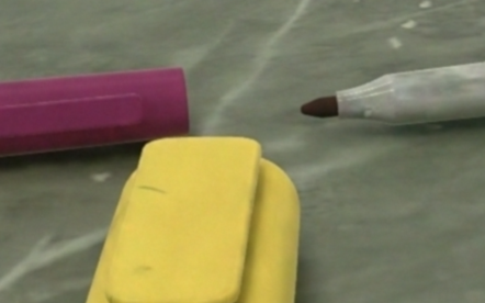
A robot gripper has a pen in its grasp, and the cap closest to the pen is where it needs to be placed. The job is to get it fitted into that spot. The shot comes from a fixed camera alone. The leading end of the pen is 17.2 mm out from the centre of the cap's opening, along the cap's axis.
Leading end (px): (300, 110)
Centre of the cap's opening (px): (185, 100)
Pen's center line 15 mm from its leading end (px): (396, 99)
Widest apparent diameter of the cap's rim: 60 px
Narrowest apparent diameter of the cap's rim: 4 px
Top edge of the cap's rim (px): (182, 71)
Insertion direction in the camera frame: [-1.00, 0.10, -0.01]
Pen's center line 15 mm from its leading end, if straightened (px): (396, 100)
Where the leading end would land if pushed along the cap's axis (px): (189, 121)
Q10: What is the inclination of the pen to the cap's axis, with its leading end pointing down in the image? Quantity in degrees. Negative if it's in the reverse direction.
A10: 1
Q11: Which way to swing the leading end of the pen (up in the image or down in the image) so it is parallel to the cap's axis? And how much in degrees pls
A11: 1° up
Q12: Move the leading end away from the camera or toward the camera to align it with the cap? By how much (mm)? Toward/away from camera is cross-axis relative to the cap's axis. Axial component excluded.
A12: Hard to tell from this view: somewhere between 5 mm toward and 8 mm away. A closer look or another angle would help.
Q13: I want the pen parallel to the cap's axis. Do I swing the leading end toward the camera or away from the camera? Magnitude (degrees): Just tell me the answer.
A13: 0°
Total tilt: 1°
